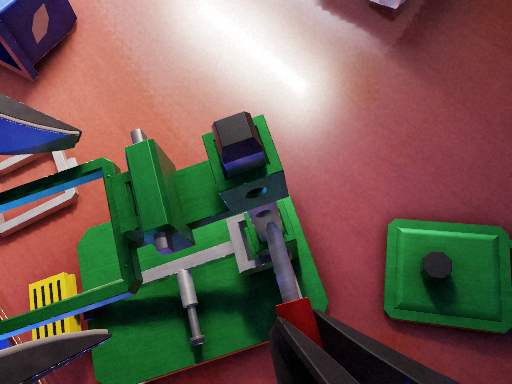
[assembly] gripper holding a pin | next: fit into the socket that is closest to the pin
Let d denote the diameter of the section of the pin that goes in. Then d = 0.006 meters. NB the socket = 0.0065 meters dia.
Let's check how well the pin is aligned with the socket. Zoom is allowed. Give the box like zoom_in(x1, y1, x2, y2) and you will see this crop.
zoom_in(220, 150, 390, 320)
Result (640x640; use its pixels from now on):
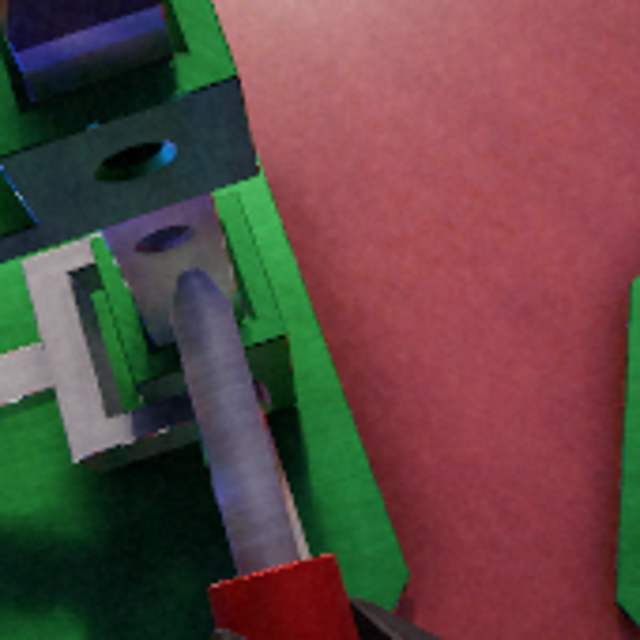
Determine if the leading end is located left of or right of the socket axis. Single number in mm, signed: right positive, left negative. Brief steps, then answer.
Leading end at (190, 271), socket at (134, 160)
Gap along the axis ≈ 12.3 mm
Pushed straight in, it lands at (152, 159)
Its miss has a component of 17.4 px right
Scale that way ≈ 10.08 px/mm
Offset = 17.4 / 10.08 = 1.7 mm
=> 1.7
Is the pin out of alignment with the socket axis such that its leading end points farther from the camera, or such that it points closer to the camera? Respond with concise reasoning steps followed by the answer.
If it were straight, the pin would be seen about 73° from end-on
It's seen about 77° from end-on
Its rear end leans 77 - 73 = 4° farther from the camera, so its leading end points closer to the camera
=> closer
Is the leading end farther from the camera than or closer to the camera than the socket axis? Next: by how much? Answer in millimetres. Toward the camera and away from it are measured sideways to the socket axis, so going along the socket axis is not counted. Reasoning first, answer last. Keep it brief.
Leading end at (190, 271), socket at (134, 160)
Gap along the axis ≈ 12.3 mm
Pushed straight in, it lands at (152, 159)
Its miss has a component of 4.7 px farther from the camera
Scale that way ≈ 3.62 px/mm
Offset = 4.7 / 3.62 = 1.3 mm
=> farther, 1.3 mm
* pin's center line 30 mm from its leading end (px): (273, 581)
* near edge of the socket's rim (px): (129, 148)
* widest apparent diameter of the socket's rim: 70 px
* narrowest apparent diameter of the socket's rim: 25 px
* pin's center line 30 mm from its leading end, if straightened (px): (292, 574)
